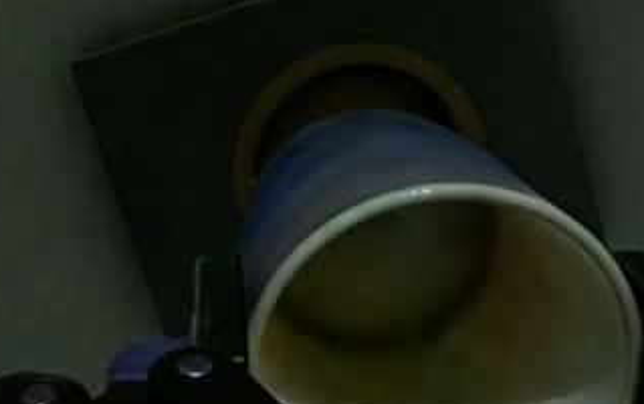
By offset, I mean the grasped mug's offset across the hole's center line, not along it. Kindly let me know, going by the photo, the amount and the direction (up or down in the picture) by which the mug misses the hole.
Up, 1.9 mm

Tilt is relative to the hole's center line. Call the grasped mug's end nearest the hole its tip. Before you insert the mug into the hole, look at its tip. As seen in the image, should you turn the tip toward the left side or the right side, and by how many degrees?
The right side, 2.2 degrees

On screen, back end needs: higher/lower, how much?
Higher, 4.2°

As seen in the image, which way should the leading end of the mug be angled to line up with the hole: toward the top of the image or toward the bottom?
bottom

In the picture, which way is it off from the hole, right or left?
left

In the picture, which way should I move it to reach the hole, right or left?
right

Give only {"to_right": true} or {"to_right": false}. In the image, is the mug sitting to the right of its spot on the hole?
{"to_right": false}
